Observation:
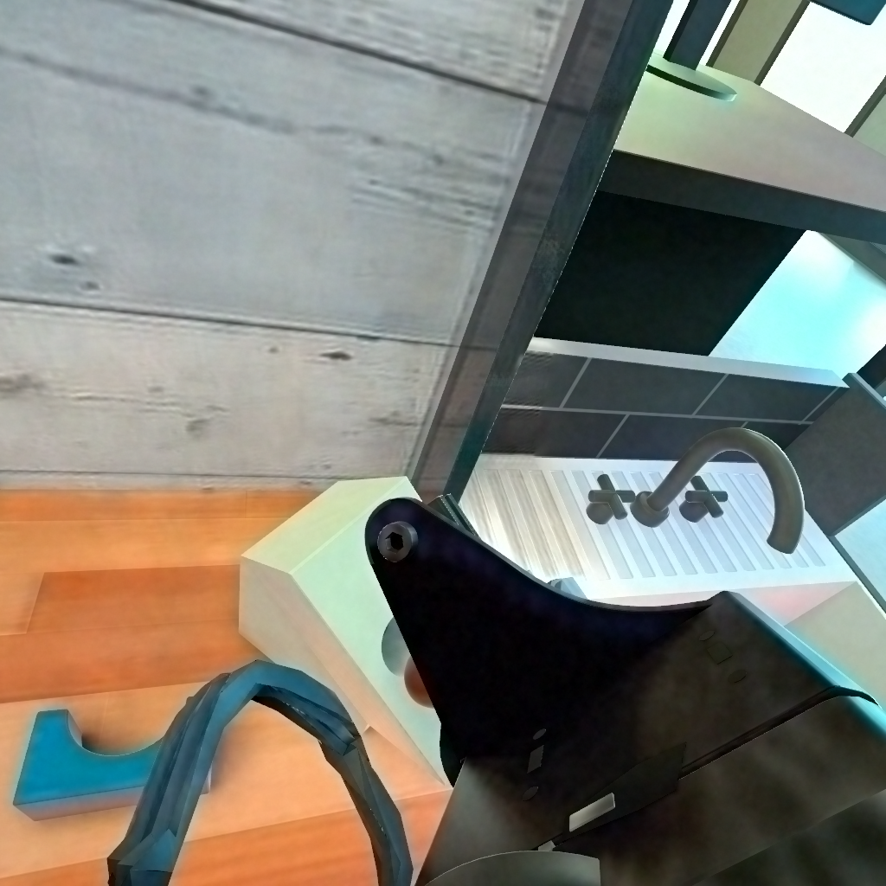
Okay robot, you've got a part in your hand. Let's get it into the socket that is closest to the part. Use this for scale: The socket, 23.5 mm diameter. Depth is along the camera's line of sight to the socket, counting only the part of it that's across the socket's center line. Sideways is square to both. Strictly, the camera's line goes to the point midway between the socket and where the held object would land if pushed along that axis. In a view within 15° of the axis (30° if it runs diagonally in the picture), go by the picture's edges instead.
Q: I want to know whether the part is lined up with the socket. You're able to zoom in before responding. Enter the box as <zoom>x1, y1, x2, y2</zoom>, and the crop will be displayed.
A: <zoom>270, 560, 500, 790</zoom>
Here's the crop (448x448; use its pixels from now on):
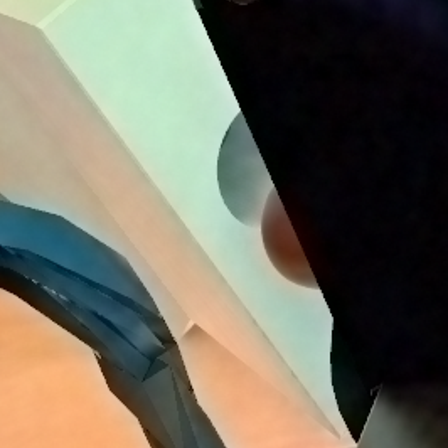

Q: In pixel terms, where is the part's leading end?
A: [293, 228]

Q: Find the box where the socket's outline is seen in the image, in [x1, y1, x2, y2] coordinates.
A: [217, 90, 333, 230]

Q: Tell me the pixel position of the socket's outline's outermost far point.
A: [327, 184]

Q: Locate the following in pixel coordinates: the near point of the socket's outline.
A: [225, 133]

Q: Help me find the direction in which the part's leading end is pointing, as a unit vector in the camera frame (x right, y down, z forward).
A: [-0.73, 0.36, 0.59]

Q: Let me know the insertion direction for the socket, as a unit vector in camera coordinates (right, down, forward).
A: [-0.54, 0.09, 0.83]

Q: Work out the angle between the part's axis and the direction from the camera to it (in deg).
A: 45

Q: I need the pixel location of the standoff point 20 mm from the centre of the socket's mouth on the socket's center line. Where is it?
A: [340, 187]

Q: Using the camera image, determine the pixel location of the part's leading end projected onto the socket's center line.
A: [317, 177]

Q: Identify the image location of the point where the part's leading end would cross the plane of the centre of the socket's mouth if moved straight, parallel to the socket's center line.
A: [254, 207]

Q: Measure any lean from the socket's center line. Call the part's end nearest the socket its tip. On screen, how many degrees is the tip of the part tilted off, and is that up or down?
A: 23°, down

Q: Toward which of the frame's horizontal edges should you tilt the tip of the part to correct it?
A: Toward the top edge

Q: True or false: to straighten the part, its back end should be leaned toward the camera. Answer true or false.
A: true

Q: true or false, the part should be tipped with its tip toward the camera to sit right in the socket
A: false

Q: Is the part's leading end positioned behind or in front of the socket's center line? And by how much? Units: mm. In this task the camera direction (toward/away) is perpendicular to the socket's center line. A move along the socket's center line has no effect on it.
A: 0.4 mm in front

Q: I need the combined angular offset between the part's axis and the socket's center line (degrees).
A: 24

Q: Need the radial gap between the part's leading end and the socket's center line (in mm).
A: 8.6
